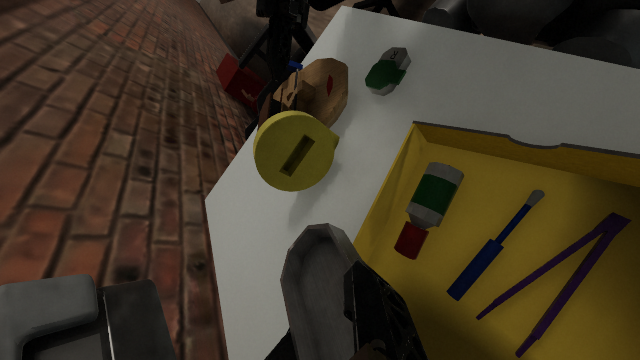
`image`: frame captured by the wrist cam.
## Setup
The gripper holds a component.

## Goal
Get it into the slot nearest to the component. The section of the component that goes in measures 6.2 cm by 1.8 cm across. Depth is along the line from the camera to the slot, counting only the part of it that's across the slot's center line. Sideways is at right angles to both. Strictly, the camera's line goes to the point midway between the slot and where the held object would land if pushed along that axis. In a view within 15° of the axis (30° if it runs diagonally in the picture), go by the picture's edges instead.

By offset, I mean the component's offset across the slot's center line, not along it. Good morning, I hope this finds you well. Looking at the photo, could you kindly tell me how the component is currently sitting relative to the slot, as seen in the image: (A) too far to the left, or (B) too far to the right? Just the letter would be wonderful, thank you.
A
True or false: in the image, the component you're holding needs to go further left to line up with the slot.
False
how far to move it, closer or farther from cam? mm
closer, 3.0 mm
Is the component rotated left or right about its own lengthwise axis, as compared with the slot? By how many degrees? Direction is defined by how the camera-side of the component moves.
right, 2°
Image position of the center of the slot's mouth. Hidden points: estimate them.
(297, 156)
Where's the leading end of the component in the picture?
(305, 240)
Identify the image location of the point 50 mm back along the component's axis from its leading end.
(326, 292)
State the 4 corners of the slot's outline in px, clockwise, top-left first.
(304, 134), (315, 141), (290, 177), (278, 171)
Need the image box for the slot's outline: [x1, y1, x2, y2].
[278, 134, 315, 177]
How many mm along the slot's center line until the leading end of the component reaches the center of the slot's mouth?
Hard to tell from this far: roughly 130 to 162 mm. A closer look would help.
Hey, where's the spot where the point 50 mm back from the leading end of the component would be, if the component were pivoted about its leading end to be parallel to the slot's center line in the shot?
(327, 292)
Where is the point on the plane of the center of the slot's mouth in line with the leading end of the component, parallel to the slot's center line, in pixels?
(276, 169)
